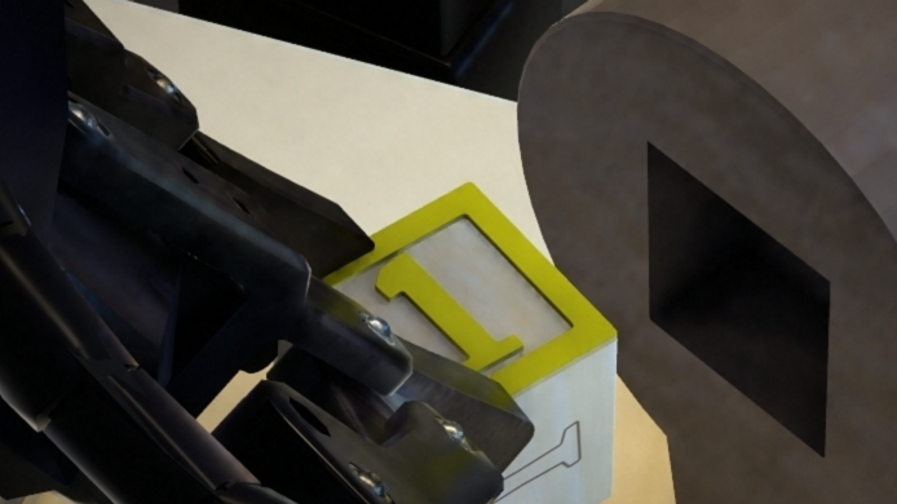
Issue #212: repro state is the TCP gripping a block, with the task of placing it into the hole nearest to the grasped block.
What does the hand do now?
Tilt the block's tail end 6° down in the image and 2° toward the camera, pivoting on its leading end. Shift the block 10.0 mm down in the image and 9.0 mm away from the camera. Then slide it straight in.

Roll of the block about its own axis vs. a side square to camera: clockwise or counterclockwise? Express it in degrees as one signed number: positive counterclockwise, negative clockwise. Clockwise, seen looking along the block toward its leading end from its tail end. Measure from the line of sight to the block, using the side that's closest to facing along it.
33

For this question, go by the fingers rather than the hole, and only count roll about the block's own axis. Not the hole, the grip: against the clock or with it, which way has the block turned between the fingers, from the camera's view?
against

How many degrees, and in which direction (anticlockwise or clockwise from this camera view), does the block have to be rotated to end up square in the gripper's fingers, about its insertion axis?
3°, clockwise
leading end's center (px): (543, 339)
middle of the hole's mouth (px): (736, 301)
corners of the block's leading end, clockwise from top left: (470, 179), (619, 332), (614, 496), (472, 346)
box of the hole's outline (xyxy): [647, 140, 830, 459]
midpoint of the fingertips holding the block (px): (379, 387)
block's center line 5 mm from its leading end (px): (509, 358)
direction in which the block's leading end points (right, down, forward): [0.80, -0.46, 0.38]
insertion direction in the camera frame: [0.73, -0.53, 0.42]
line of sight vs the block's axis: 68°
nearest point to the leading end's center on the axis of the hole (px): (566, 425)
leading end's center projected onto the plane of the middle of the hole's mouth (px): (716, 215)
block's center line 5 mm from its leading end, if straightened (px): (512, 362)
